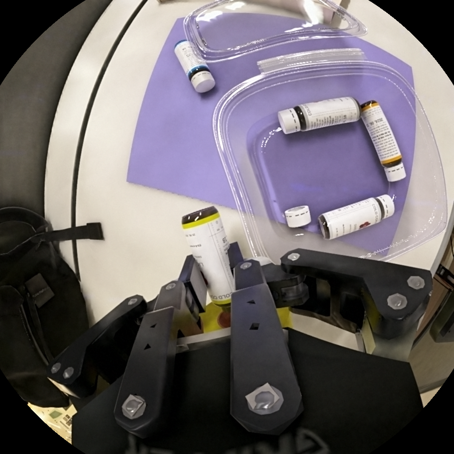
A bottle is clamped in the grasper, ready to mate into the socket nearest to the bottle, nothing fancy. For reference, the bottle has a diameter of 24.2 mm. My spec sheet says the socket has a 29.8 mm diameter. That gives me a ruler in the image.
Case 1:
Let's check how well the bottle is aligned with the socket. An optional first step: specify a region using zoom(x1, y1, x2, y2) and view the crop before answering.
zoom(170, 180, 370, 380)
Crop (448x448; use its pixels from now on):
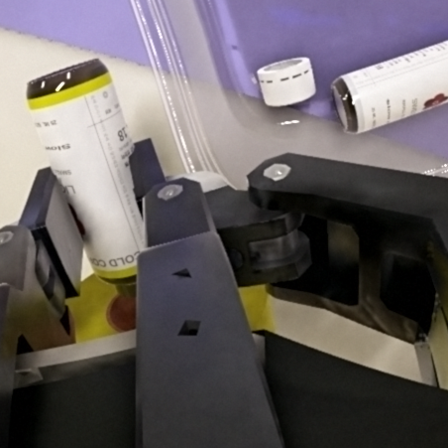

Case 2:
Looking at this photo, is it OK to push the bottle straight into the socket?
Yes. It's lined up and straight, so slide it straight in.

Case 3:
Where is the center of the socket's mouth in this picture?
(152, 302)

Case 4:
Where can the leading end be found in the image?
(138, 281)

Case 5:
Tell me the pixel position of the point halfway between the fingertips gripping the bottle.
(105, 182)

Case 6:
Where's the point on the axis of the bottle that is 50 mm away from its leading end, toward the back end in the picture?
(86, 138)

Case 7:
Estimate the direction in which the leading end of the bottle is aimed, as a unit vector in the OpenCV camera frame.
[0.30, 0.94, 0.18]

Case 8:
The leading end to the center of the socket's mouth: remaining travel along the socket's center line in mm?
10.0 mm

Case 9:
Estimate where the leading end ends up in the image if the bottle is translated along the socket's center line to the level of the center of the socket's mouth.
(147, 304)

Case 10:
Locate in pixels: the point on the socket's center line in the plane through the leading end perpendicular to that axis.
(144, 279)

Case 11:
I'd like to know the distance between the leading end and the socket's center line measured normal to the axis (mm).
1.8 mm
